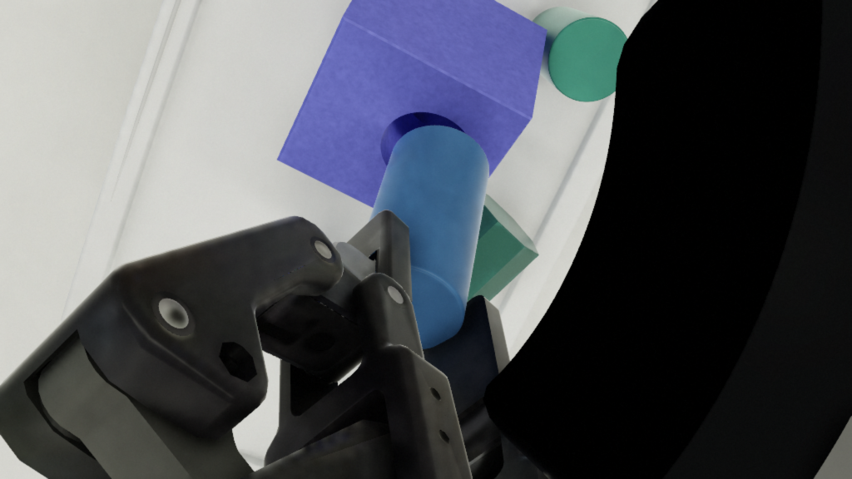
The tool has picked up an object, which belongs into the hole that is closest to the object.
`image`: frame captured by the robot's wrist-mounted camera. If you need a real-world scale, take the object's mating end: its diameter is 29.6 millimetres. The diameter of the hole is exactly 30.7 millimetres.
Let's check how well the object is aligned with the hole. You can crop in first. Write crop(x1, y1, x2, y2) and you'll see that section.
crop(290, 0, 600, 310)
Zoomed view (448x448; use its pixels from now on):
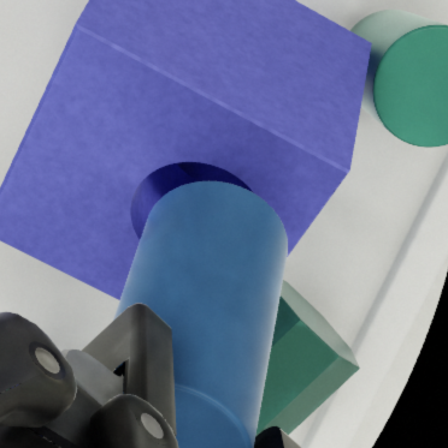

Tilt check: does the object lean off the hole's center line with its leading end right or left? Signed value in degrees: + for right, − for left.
-1

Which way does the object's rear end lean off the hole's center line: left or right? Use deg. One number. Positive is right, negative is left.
1
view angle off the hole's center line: 37°
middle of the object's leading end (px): (216, 240)
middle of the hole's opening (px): (197, 220)
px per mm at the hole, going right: 4.5
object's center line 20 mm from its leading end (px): (200, 300)
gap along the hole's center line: 20.4 mm
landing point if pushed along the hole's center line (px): (232, 185)

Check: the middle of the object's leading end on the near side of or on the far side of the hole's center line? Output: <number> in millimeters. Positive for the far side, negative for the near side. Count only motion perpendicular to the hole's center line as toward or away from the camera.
-12.0

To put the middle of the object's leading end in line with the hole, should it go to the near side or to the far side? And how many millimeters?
far side, 12.0 mm
